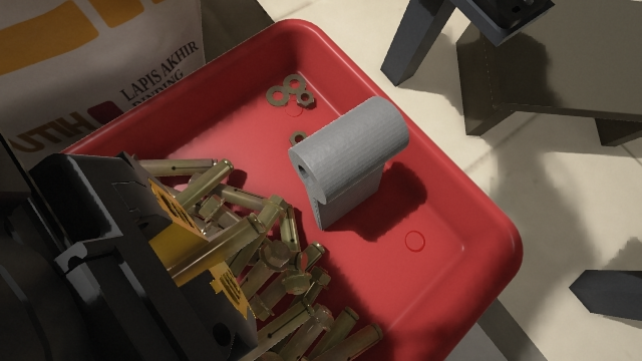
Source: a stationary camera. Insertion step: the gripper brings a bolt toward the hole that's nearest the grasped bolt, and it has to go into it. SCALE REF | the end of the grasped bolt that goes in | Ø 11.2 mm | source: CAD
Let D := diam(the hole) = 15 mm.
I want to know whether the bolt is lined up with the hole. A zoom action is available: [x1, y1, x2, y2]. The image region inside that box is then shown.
[190, 130, 420, 360]
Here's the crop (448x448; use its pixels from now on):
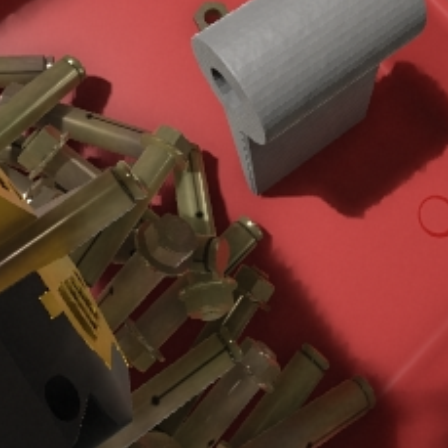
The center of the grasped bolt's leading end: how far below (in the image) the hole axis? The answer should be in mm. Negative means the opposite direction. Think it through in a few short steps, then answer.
Leading end at [135, 177], hole at [227, 92]
Gap along the axis ≈ 30.9 mm
Pushed straight in, it lands at [236, 108]
Its miss has a component of 18.4 px down in the image
Scale that way ≈ 3.87 px/mm
Offset = 18.4 / 3.87 = 4.8 mm
Answer: 4.8
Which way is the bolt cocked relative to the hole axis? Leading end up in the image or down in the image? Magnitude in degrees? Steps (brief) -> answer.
Leading end at [135, 177]
30 mm back along its center line: [29, 252]
If it were straight, that would be at [27, 251]
The difference has a component of 2.9 px down in the image
At about 4.23 px/mm, that's 2.9 / 4.23 = 0.7 mm
Its back end leans asin(0.7 / 30) = 1° that way, so its leading end points up in the image
Answer: Up, 1°
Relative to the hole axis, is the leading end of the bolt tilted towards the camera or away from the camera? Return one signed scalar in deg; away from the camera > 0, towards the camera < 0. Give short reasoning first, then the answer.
If it were straight, the bolt would be seen about 91° from end-on
It's seen about 92° from end-on
Its back end leans 92 - 91 = 1° away from the camera, so its leading end points towards the camera
Answer: -1
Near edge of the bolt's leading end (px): [135, 177]
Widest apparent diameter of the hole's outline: 59 px
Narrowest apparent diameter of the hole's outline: 12 px
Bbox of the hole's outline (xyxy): [210, 67, 244, 116]
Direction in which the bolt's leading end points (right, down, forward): [0.80, -0.57, 0.21]
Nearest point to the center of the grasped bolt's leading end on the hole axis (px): [124, 161]
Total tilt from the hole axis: 2°
